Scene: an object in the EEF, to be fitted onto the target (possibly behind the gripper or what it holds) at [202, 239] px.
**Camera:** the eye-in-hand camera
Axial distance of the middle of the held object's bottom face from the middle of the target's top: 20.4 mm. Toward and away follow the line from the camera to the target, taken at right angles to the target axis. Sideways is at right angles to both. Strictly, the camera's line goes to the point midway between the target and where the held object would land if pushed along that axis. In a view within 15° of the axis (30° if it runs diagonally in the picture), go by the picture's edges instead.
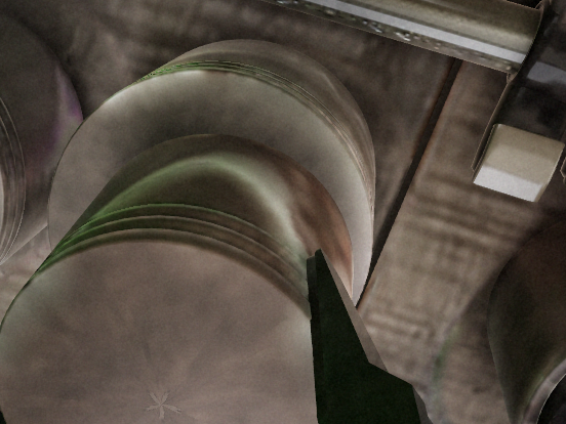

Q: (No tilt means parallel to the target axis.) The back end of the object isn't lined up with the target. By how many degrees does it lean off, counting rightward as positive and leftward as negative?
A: +3°

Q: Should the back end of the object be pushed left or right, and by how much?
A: Left, 3°

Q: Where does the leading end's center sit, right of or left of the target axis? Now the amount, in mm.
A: Right, 5.3 mm

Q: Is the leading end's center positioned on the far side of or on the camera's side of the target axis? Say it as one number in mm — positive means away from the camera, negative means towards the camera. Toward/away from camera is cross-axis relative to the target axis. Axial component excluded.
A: -4.8

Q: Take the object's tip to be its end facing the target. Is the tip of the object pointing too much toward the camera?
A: Yes

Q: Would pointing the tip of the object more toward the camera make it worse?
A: Yes
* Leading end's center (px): (215, 264)
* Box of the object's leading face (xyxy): [87, 133, 353, 377]
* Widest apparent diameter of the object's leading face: 269 px
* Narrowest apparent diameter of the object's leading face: 240 px
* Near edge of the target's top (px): (285, 90)
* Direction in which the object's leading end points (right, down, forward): [0.22, -0.47, 0.85]
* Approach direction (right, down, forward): [0.24, -0.40, 0.89]
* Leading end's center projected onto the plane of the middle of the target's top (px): (231, 233)
